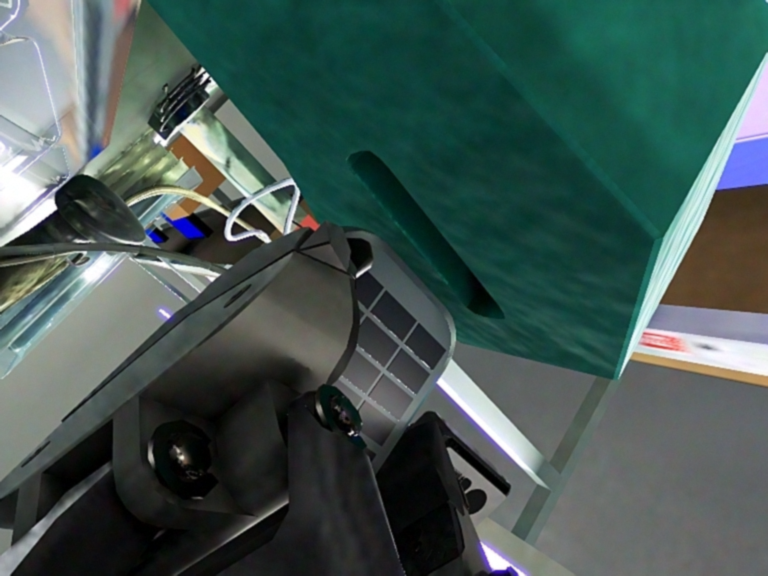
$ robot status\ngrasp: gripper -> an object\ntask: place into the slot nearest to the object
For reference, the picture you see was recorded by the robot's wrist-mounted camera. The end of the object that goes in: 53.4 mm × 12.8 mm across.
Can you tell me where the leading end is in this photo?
(408, 273)

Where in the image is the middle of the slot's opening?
(430, 244)

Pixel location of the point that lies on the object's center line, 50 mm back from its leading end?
(292, 432)

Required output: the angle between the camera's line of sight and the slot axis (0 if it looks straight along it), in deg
65°

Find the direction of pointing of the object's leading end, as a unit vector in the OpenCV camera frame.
[0.58, -0.78, 0.24]

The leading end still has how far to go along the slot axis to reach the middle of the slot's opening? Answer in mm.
1.6 mm

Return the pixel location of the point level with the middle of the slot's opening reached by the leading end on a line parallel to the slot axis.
(412, 268)

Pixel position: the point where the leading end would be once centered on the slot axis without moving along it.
(426, 249)

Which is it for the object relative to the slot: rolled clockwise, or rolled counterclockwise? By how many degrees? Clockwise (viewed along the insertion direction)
Clockwise, 5°

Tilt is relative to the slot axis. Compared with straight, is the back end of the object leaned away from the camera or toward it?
Away from the camera

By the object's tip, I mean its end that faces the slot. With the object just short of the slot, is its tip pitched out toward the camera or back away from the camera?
Out toward the camera

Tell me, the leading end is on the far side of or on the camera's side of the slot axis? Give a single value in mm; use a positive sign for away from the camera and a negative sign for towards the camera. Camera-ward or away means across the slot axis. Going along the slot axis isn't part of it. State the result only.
18.8

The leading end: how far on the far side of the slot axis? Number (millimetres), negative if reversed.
18.8
